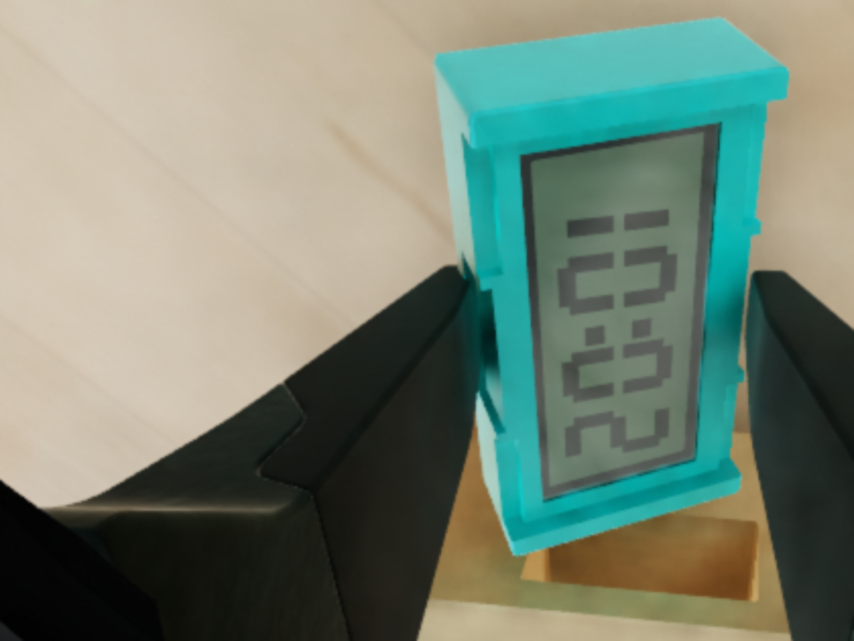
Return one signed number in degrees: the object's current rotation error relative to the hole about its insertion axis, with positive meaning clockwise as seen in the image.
-28
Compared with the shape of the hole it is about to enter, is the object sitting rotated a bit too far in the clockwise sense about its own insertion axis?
No
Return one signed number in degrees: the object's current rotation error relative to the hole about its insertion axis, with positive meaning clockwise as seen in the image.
-28
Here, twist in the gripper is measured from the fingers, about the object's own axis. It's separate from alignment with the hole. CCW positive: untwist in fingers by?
-22°
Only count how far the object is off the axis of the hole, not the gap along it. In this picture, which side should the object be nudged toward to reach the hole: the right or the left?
It should be nudged toward the right.
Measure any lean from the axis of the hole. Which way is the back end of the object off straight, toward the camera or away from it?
Toward the camera, by 6°.
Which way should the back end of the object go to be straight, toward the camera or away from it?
Away from the camera, by 6°.
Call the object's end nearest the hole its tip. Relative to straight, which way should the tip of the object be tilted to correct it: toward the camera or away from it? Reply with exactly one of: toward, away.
toward
